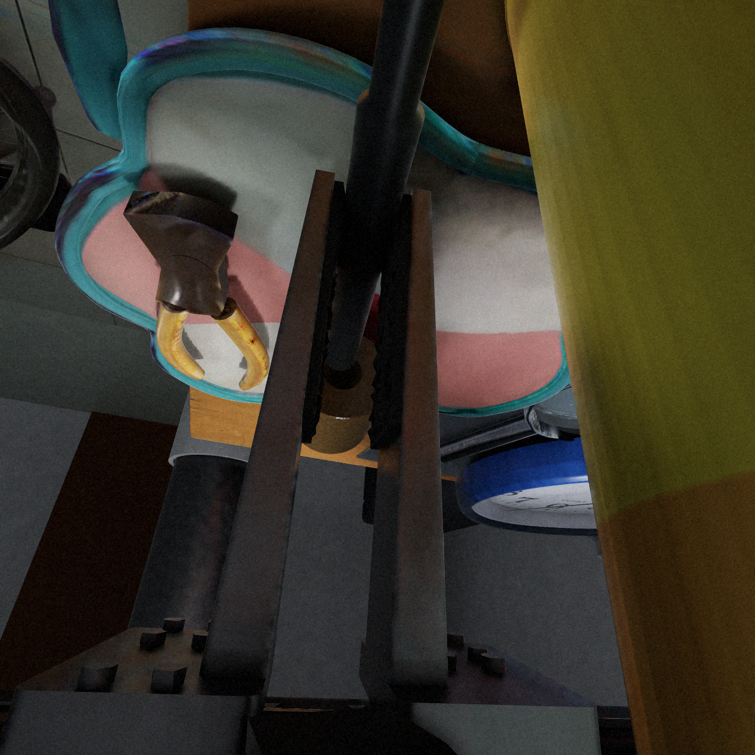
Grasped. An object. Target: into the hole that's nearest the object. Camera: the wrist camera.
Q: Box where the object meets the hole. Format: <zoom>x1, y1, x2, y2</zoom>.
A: <zoom>270, 270, 430, 430</zoom>
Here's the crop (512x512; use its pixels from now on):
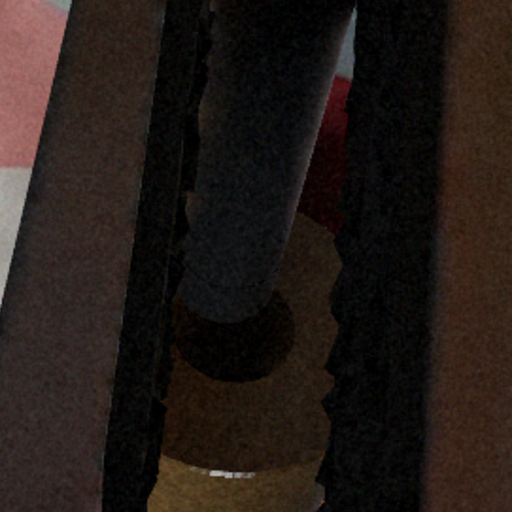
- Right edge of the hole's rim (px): (294, 342)

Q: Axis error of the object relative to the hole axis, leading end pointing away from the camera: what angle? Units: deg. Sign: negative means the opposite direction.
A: 5
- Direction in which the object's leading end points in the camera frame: [-0.17, 0.38, 0.91]

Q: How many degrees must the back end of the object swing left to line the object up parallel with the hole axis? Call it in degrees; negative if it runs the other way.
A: -1

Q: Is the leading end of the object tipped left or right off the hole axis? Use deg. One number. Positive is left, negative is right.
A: -1

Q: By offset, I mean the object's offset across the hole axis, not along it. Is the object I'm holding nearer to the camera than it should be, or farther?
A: It's farther than it should be.

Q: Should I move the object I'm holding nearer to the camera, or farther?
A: I should move it nearer.
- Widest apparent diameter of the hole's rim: 126 px
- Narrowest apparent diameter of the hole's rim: 109 px
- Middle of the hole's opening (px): (233, 326)
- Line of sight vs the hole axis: 29 deg
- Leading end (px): (224, 279)

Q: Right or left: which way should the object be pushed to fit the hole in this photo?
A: It should be pushed to the right.

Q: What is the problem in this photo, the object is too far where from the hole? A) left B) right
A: A
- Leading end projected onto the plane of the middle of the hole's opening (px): (216, 310)
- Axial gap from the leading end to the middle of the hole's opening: 7.7 mm
